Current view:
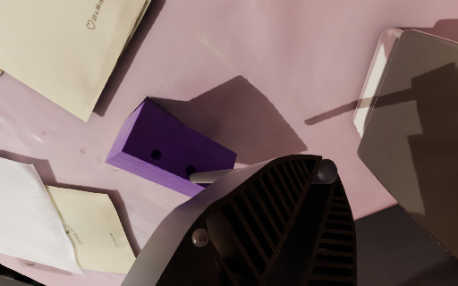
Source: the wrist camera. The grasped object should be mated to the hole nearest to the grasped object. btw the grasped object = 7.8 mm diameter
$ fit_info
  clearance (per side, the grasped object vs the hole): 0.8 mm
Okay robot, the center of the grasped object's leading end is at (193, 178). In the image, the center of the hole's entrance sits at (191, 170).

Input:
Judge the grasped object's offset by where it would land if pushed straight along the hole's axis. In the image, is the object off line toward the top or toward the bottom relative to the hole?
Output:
Toward the bottom
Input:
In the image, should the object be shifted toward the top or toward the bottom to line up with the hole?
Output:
Toward the top
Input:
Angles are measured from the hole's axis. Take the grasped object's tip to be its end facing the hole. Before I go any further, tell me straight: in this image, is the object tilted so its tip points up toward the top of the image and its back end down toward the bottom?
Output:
Yes
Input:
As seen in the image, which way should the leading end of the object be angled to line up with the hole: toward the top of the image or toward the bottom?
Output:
bottom
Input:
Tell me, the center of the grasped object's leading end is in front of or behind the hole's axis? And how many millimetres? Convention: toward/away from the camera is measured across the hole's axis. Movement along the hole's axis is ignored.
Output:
5.8 mm in front
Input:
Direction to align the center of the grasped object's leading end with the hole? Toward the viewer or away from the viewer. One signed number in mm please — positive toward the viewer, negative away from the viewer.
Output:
-5.8
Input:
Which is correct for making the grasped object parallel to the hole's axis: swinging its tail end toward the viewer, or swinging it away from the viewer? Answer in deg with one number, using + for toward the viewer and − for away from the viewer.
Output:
-12
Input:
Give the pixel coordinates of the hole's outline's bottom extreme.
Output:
(192, 176)
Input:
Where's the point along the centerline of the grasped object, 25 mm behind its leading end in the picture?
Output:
(204, 177)
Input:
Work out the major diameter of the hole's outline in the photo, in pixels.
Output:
11
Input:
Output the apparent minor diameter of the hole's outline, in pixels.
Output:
10
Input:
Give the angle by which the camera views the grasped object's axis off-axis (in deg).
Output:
17
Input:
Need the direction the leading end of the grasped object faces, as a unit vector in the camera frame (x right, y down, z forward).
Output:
[-0.42, 0.14, 0.90]
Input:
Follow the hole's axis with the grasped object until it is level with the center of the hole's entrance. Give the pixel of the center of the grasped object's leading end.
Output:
(186, 179)
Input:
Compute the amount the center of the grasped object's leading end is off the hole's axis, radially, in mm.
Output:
8.6
